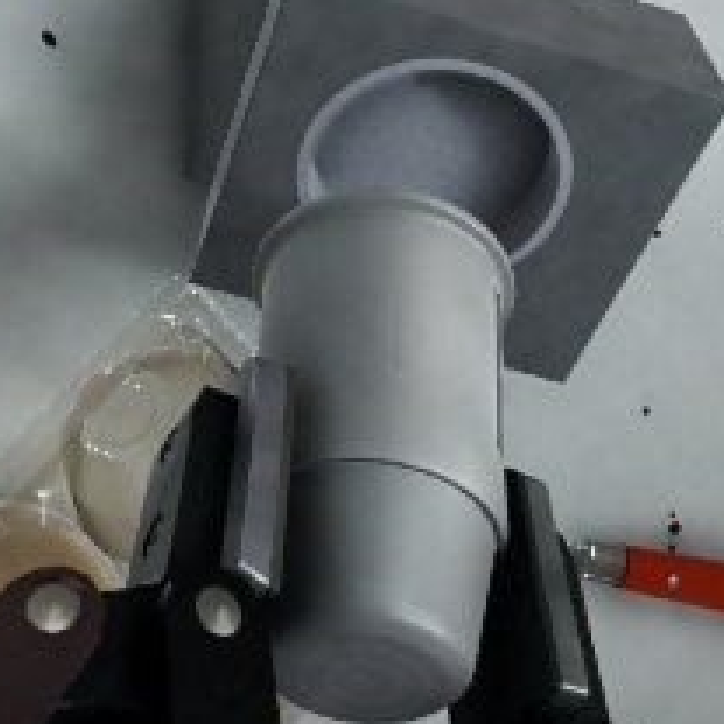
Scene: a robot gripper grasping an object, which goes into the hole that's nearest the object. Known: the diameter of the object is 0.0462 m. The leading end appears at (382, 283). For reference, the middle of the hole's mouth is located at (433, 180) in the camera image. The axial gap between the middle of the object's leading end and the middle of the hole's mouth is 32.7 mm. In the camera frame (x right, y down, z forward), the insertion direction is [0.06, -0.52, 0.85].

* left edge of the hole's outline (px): (308, 186)
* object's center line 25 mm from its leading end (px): (376, 394)
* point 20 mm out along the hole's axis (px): (438, 239)
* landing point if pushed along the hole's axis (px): (380, 181)
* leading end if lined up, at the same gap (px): (442, 282)
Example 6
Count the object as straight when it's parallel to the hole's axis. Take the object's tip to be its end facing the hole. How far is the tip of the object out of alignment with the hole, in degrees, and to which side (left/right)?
3 degrees, right
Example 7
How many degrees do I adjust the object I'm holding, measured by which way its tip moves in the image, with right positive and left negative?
-3°
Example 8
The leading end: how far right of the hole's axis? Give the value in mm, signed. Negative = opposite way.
-11
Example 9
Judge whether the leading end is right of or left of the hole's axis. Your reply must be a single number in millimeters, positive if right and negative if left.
-11
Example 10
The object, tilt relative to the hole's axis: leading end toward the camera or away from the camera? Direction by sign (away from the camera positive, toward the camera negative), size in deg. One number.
-5
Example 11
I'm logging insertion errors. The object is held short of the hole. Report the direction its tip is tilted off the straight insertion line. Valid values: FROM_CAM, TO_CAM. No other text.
TO_CAM
